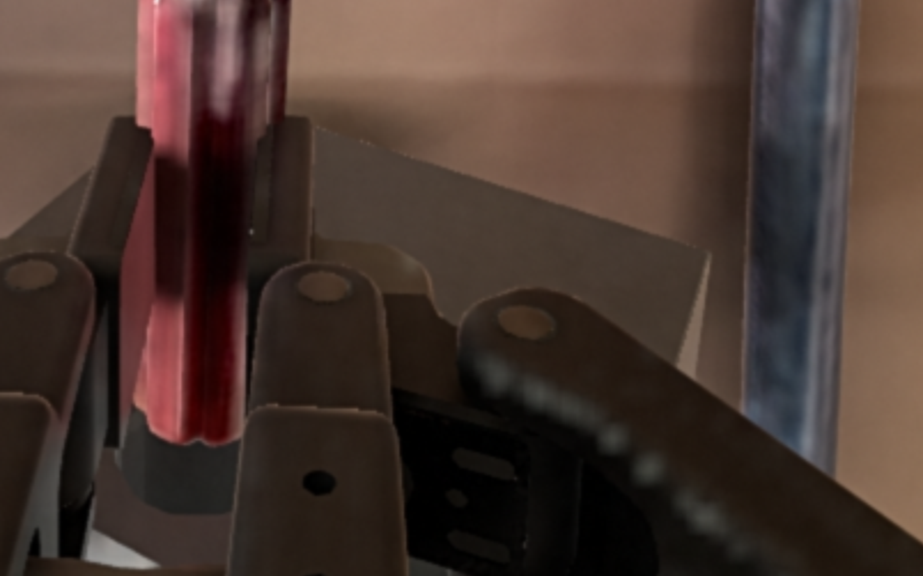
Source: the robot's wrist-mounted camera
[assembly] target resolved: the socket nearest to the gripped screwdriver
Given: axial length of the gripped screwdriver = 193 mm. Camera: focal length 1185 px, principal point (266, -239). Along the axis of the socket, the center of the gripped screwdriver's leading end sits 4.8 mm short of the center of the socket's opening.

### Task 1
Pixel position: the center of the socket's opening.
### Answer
(198, 446)
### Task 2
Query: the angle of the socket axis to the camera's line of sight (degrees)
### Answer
45.3°
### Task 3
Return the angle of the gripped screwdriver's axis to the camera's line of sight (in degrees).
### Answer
48.2°
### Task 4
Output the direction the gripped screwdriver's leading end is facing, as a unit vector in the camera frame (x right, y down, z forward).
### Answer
[-0.03, 0.97, 0.23]
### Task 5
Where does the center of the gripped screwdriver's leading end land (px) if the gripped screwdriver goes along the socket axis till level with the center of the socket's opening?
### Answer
(201, 435)
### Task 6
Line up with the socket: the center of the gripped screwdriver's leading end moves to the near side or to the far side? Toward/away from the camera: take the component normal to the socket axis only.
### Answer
near side
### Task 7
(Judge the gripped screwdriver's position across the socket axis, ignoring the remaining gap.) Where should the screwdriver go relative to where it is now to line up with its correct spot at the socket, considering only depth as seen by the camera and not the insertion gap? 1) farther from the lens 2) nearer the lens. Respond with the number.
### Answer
2
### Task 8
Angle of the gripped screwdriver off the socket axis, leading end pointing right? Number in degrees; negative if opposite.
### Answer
-0.8
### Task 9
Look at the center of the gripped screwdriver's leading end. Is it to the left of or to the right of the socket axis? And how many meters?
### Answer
right, 0.0004 m
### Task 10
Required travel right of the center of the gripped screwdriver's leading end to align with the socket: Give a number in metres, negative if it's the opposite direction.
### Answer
-0.0004
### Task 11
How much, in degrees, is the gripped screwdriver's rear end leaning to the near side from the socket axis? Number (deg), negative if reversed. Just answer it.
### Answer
-1.4
